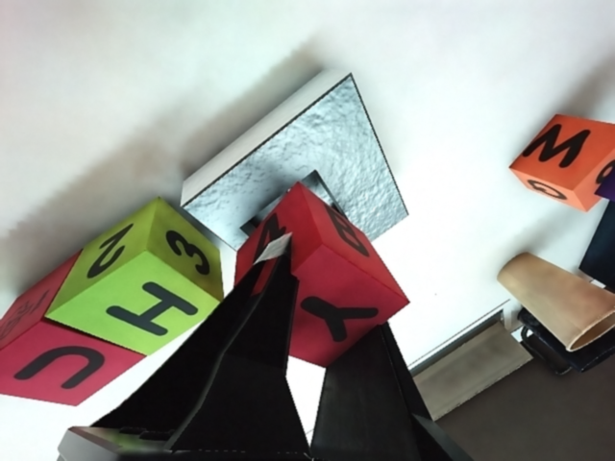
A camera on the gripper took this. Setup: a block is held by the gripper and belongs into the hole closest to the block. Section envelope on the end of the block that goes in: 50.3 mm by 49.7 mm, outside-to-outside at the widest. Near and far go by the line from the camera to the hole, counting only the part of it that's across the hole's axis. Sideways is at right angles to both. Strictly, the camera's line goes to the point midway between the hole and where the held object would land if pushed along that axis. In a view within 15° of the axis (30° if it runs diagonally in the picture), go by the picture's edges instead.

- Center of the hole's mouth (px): (302, 228)
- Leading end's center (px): (302, 241)
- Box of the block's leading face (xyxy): [235, 180, 364, 288]
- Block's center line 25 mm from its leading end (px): (311, 272)
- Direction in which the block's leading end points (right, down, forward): [-0.18, -0.53, 0.83]
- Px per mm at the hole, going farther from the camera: 1.4
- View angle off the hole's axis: 38°
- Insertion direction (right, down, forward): [-0.32, -0.54, 0.77]
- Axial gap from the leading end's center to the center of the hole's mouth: 11.9 mm
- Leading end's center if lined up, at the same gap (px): (308, 240)

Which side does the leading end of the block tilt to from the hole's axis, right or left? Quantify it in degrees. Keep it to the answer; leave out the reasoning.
7° right

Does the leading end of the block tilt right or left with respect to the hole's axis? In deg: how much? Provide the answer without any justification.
7° right

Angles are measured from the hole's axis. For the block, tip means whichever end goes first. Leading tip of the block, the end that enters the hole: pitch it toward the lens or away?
Toward the lens

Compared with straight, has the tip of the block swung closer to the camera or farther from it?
farther

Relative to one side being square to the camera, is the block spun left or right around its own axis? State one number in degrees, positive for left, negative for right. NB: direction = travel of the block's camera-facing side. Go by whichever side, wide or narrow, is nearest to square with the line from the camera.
35

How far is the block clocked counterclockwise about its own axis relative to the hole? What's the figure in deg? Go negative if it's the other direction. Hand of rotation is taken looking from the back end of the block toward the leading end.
15

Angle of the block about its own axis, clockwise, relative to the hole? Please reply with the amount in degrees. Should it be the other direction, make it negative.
-15
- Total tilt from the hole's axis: 9°
